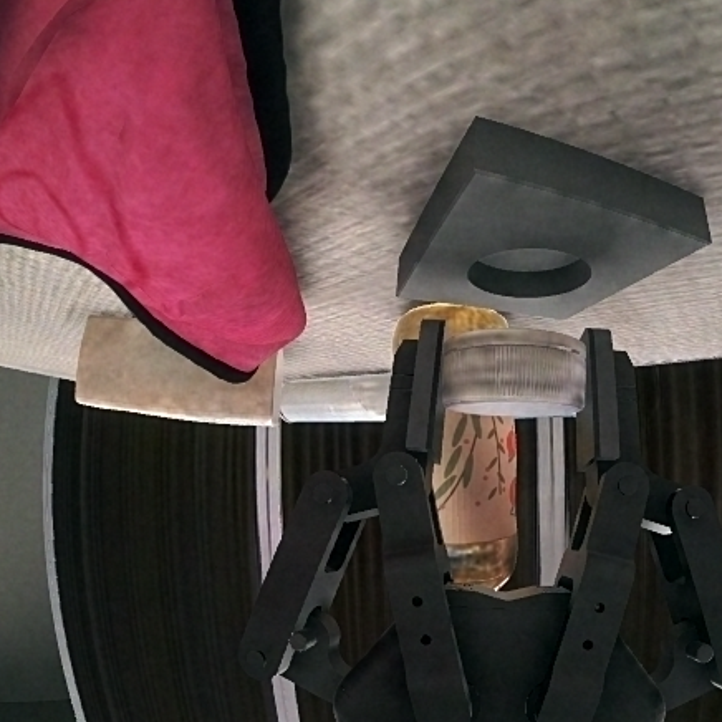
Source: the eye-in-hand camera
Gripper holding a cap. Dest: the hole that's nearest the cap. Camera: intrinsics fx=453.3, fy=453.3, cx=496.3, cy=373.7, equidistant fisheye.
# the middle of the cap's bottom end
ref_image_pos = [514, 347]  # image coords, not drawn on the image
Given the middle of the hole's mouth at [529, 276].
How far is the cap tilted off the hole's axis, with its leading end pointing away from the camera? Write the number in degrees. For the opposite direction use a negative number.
-0.2

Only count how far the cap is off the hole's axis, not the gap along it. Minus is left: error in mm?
-4.9 mm

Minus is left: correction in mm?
4.9 mm

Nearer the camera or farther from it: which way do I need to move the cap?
Farther from it.

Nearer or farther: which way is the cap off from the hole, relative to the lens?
Nearer

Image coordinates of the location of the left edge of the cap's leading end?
[444, 346]

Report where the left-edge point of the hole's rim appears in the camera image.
[467, 277]

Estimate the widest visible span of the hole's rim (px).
124 px

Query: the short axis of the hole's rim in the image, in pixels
49 px

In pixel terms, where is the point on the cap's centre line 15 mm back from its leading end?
[513, 400]

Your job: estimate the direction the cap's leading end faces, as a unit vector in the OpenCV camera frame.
[0.02, -0.98, 0.18]

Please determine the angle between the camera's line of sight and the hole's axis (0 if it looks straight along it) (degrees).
66.7 deg

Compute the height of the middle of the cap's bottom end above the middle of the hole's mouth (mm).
27.8 mm

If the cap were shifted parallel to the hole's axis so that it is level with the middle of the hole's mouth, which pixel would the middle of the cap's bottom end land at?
[513, 258]

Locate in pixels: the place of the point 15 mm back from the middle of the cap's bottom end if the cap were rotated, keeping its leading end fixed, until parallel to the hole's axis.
[514, 400]
